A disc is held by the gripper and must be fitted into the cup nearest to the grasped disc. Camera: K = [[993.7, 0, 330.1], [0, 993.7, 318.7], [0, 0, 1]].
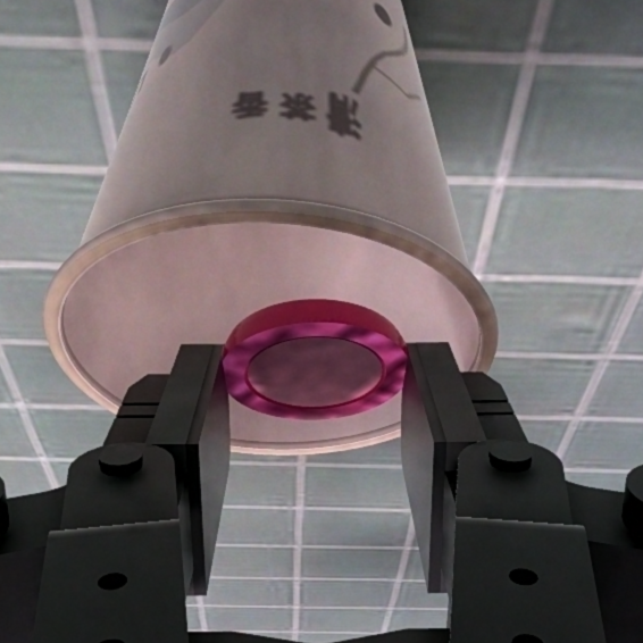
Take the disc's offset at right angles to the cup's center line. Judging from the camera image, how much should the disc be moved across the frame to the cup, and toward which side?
6.7 mm toward the left

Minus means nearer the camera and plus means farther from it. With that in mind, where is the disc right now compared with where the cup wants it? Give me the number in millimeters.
-5.8 mm

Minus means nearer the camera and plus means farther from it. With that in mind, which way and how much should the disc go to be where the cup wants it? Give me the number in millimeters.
+5.8 mm

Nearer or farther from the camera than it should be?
nearer
